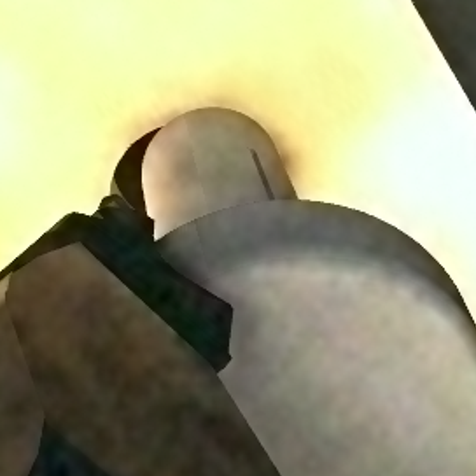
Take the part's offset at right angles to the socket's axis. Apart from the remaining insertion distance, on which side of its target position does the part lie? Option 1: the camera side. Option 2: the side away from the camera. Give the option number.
1
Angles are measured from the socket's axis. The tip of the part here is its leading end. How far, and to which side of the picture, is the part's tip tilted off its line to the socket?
4° to the left
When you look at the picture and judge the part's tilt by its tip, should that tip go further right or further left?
The tip should go further right.
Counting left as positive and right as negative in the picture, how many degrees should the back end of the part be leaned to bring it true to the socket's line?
4°
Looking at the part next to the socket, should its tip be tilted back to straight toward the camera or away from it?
Its tip should be tilted back away from the camera.
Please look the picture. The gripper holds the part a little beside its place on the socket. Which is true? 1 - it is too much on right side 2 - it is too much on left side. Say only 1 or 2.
1
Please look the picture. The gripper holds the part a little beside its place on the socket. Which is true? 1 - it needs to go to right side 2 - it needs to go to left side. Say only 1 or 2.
2
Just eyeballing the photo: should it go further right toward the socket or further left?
It should go further left.
